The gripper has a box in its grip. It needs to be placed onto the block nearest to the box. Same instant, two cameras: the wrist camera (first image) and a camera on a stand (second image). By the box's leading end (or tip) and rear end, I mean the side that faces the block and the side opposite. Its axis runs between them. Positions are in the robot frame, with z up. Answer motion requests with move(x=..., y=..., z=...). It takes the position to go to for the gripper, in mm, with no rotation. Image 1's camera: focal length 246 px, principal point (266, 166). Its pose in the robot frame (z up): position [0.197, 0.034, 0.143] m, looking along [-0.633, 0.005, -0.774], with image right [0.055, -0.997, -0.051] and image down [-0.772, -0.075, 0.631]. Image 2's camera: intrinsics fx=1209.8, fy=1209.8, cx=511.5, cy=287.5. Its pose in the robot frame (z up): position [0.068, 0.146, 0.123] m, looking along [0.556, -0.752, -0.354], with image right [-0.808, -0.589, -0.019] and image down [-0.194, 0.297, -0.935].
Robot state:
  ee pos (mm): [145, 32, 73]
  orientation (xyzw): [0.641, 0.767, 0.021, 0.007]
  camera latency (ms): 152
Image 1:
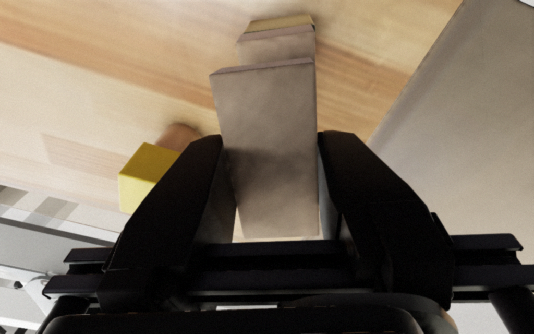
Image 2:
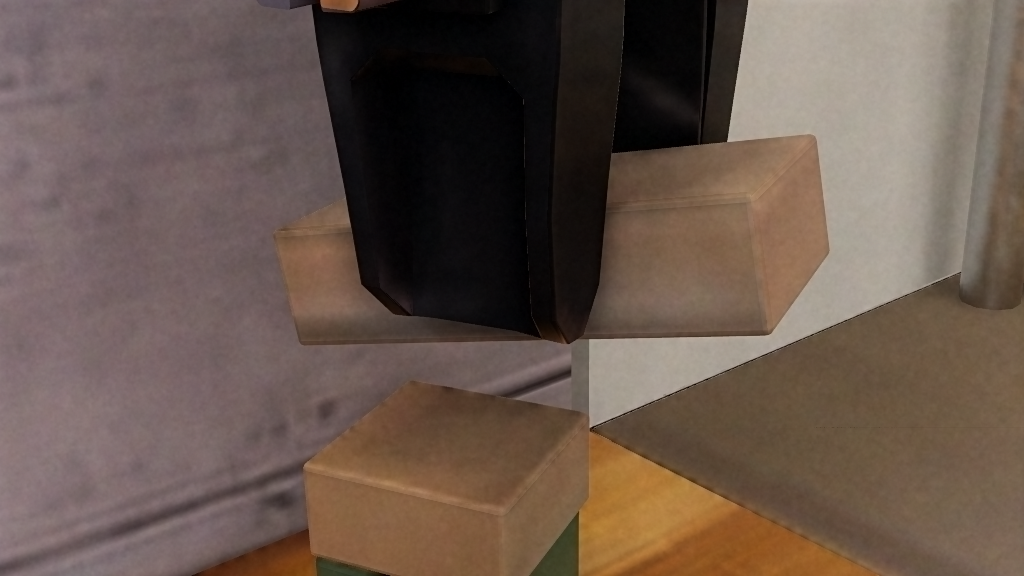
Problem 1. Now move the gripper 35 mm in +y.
move(x=145, y=67, z=73)
